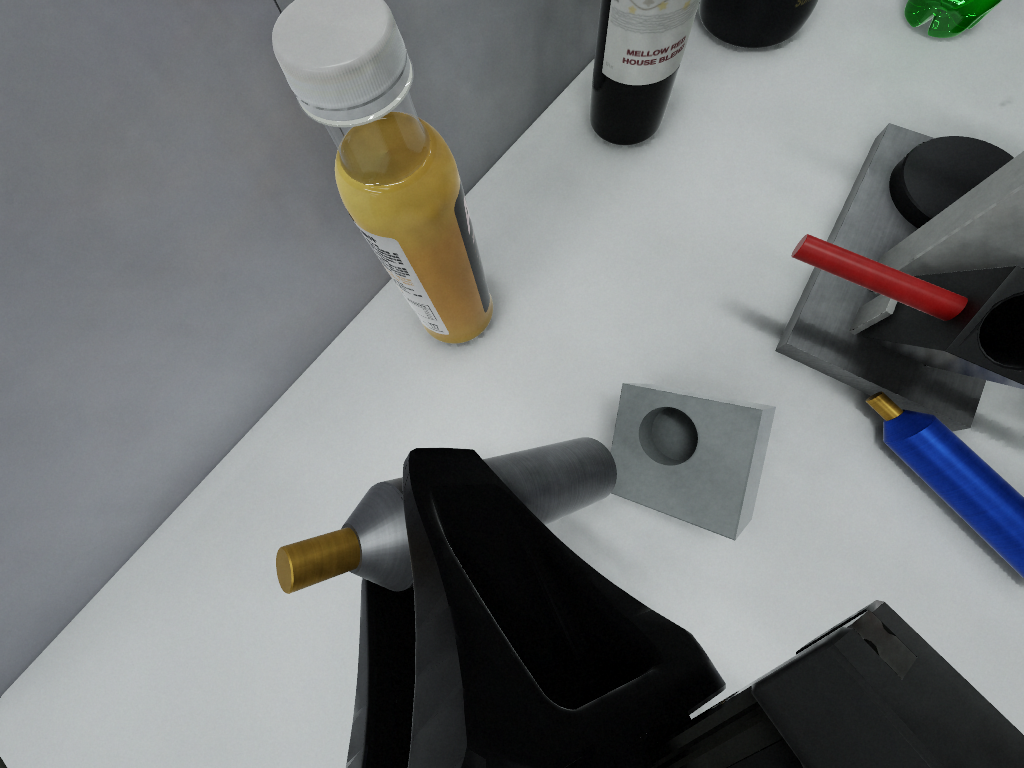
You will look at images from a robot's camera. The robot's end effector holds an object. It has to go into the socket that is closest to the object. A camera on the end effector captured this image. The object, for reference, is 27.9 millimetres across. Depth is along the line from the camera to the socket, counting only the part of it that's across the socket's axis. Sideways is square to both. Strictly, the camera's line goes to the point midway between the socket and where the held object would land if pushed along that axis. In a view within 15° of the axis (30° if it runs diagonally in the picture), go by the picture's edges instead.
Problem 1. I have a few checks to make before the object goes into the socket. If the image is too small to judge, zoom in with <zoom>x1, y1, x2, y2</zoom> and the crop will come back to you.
<zoom>430, 290, 720, 580</zoom>
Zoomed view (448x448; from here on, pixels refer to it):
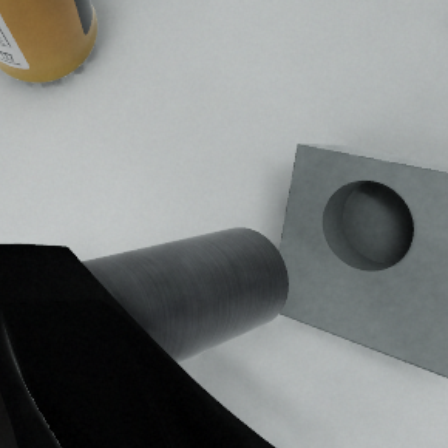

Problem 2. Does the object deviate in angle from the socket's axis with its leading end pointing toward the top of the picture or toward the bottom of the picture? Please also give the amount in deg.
1 degree up

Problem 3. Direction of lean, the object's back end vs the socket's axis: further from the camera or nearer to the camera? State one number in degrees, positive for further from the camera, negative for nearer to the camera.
3

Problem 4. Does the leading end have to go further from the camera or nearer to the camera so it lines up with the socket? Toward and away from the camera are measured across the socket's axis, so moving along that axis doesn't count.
Nearer

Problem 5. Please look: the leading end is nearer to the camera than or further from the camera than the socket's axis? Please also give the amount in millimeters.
21.6 mm further
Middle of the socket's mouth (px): (366, 225)
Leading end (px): (246, 275)
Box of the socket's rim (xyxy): [322, 180, 413, 271]
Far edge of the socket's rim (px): (324, 237)
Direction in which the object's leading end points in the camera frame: [0.68, -0.03, 0.74]
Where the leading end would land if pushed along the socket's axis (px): (310, 256)
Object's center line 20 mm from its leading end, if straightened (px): (208, 287)
